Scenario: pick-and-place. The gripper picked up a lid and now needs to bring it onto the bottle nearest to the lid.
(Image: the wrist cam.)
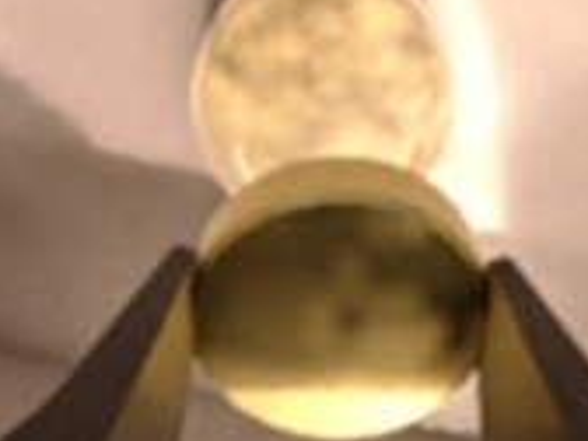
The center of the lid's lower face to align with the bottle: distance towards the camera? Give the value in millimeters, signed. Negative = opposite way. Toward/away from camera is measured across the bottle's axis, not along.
4.8
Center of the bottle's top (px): [323, 161]
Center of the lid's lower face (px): [339, 284]
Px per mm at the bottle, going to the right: 6.5
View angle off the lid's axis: 33°
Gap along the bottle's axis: 28.2 mm
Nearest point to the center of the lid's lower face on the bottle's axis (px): [322, 252]
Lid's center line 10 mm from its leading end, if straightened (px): [340, 328]
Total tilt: 2°
